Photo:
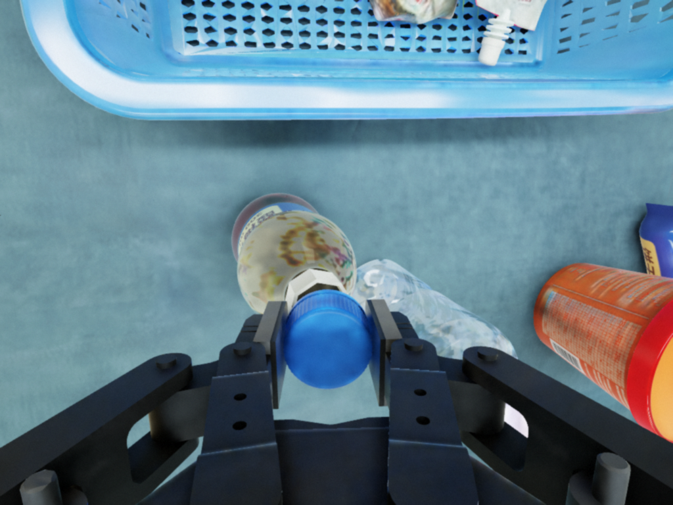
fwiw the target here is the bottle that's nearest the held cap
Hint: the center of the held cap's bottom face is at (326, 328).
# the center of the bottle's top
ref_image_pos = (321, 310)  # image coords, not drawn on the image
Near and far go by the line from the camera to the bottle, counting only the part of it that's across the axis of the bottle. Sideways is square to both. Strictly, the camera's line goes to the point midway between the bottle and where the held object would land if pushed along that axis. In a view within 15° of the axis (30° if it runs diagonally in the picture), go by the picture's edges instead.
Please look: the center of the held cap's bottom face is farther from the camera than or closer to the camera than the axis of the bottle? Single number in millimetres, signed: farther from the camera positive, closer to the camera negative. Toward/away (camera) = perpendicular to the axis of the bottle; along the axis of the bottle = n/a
+5
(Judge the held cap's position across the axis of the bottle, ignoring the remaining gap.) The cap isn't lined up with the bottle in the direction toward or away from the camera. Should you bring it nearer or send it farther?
Nearer
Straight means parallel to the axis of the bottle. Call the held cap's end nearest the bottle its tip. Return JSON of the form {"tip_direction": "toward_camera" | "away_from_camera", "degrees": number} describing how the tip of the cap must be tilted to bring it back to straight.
{"tip_direction": "toward_camera", "degrees": 5}
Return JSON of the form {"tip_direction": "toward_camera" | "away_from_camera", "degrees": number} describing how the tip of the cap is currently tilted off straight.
{"tip_direction": "away_from_camera", "degrees": 5}
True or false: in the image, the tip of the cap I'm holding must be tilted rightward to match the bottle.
False
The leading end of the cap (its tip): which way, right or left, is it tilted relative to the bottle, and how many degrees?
Right, 10°
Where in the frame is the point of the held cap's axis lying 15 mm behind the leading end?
(328, 346)
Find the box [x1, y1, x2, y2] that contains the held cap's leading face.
[285, 289, 367, 366]
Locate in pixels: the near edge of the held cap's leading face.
(307, 293)
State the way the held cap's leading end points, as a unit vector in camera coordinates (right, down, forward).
[-0.05, -0.23, 0.97]
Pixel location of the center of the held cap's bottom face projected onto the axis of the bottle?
(325, 315)
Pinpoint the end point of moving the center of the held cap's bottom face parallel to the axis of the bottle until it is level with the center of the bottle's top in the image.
(323, 322)
